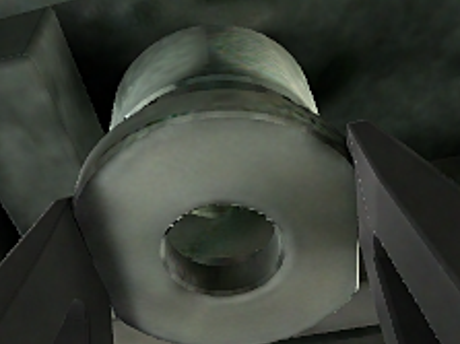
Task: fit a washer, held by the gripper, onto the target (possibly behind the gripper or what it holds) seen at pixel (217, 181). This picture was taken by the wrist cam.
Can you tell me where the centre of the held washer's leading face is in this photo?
x=220, y=223

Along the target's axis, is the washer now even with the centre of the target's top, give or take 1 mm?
no

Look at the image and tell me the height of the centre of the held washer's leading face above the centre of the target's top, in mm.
13.5

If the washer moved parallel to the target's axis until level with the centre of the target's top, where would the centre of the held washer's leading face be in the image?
x=215, y=172

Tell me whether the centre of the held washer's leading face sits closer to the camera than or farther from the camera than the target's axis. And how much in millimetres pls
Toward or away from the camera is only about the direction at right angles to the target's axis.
2.0 mm closer

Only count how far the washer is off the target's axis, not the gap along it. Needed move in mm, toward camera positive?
-2.0 mm

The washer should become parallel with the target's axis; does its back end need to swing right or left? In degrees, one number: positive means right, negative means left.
1.4

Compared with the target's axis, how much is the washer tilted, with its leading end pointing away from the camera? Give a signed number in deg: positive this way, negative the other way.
2.5

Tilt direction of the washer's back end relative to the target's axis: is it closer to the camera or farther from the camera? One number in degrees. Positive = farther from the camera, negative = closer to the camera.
-2.5
